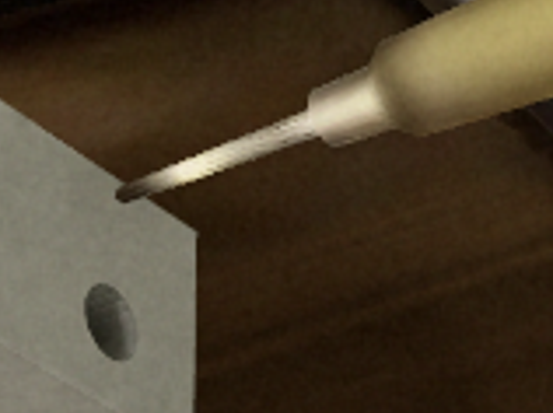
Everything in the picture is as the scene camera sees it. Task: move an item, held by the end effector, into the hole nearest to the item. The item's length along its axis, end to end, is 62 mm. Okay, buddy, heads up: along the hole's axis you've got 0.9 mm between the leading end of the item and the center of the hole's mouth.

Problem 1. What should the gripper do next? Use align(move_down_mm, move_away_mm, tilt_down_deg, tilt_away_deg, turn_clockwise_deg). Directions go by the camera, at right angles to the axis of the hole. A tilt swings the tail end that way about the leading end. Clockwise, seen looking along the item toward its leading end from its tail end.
align(7.8, -4.4, -1, -2, 0)
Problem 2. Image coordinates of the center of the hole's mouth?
(111, 322)
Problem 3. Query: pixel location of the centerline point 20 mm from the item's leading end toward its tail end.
(371, 100)
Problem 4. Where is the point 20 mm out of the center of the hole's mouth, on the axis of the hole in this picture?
(367, 231)
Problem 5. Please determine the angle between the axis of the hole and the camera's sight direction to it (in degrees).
56
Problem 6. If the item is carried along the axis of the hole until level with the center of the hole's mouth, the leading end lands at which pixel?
(103, 202)
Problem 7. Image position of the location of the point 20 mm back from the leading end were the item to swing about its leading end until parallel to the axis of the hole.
(365, 97)
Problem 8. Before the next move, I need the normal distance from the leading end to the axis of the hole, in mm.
8.9
